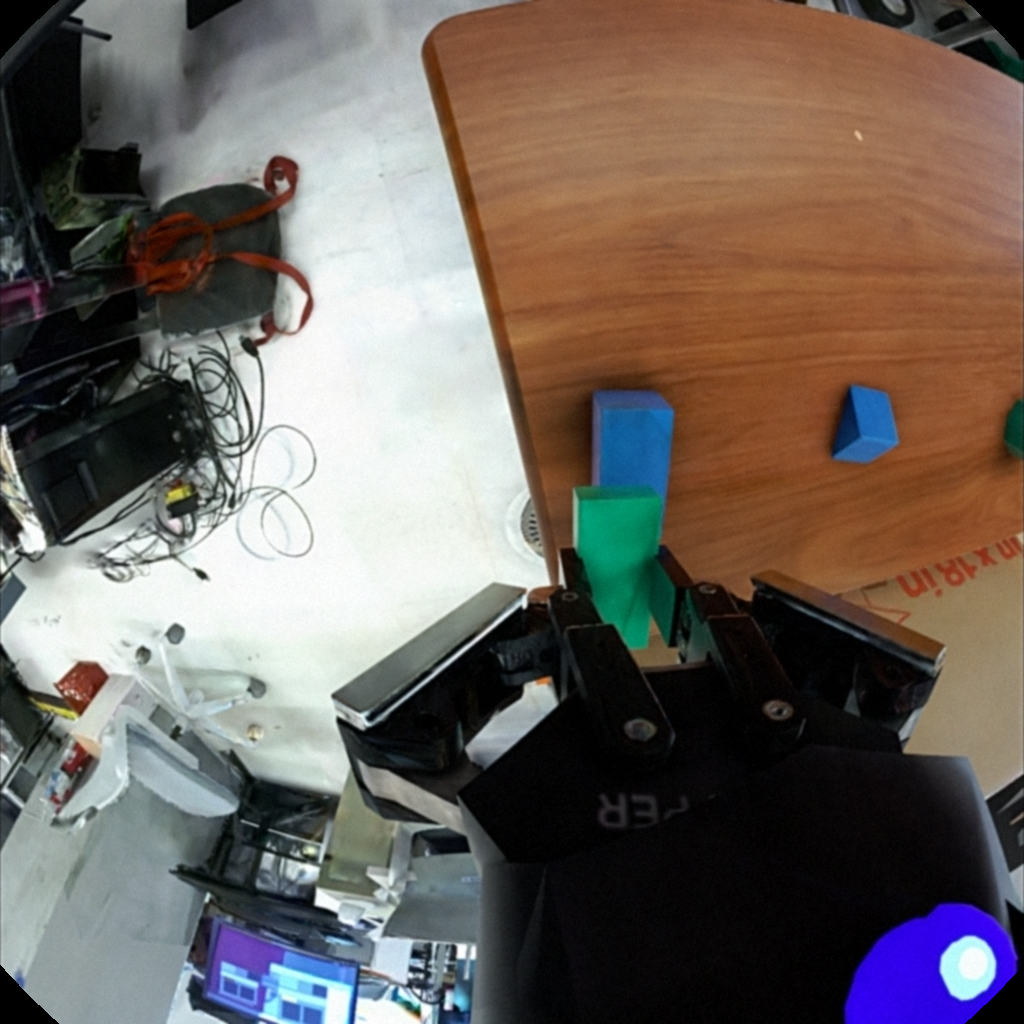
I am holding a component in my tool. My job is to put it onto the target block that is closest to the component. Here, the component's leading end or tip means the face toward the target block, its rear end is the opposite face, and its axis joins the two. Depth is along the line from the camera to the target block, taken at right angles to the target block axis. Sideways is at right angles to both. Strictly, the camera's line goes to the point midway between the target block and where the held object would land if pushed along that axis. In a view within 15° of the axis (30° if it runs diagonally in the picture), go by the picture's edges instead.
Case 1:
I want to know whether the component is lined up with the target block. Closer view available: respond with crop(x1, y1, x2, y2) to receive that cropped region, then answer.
crop(420, 350, 770, 700)
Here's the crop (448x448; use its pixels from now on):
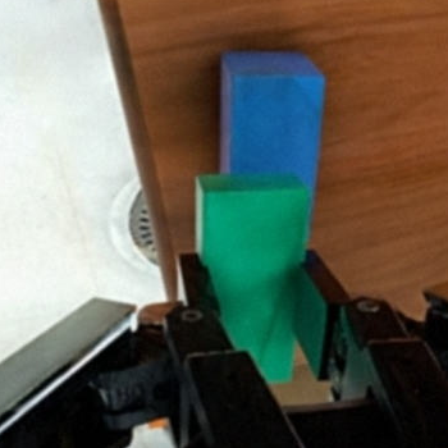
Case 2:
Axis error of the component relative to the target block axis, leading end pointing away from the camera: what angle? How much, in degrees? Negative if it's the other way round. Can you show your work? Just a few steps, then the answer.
If it were straight, the component would be seen about 36° from end-on
It's seen about 28° from end-on
Its rear end leans 36 - 28 = 8° towards the camera, so its leading end points away from the camera
Answer: 8
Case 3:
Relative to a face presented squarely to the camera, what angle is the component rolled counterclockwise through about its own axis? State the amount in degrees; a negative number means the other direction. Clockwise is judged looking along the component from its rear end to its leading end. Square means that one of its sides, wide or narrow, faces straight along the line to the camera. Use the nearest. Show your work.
Across its leading end, its midline runs from (194, 273) to (288, 270)
Square to the camera, that would run from (198, 289) to (286, 254)
So it's rolled about 22° clockwise
Answer: -22
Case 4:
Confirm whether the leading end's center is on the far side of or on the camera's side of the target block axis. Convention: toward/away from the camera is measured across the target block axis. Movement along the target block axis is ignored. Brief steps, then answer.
Leading end at (242, 272), target block at (274, 164)
Gap along the axis ≈ 30.0 mm
Pushed straight on, it lands at (230, 220)
Its miss has a component of 39.2 px away from the camera
Scale that way ≈ 2.68 px/mm
Offset = 39.2 / 2.68 = 14.6 mm
Answer: far side
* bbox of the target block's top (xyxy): [225, 75, 326, 244]
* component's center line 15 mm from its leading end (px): (252, 296)
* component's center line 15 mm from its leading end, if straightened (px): (249, 303)
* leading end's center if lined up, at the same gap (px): (294, 210)
